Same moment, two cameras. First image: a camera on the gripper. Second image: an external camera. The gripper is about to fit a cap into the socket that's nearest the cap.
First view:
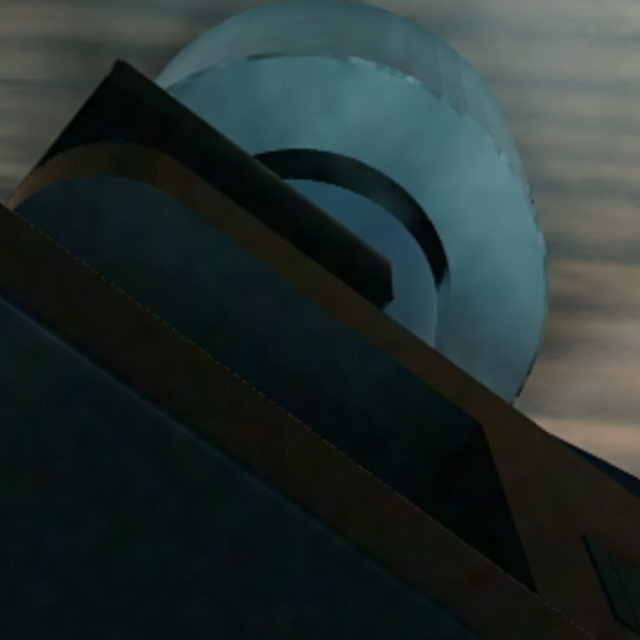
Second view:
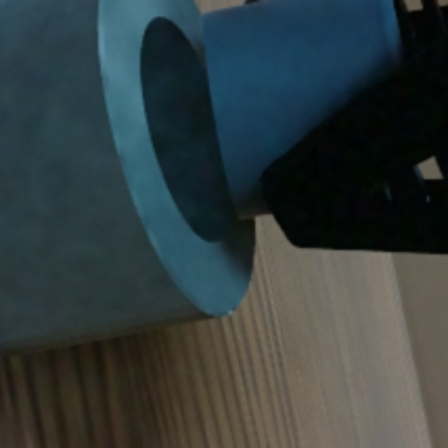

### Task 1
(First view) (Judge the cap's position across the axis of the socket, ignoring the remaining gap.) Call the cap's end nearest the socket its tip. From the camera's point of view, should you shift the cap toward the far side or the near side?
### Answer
The far side
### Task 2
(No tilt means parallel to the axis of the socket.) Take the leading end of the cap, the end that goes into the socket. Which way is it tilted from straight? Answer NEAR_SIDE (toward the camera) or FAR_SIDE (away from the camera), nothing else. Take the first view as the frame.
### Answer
NEAR_SIDE
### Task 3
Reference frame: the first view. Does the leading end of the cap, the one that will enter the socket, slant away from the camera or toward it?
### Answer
toward
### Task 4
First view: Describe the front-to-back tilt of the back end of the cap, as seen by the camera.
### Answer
Leaning away from the camera
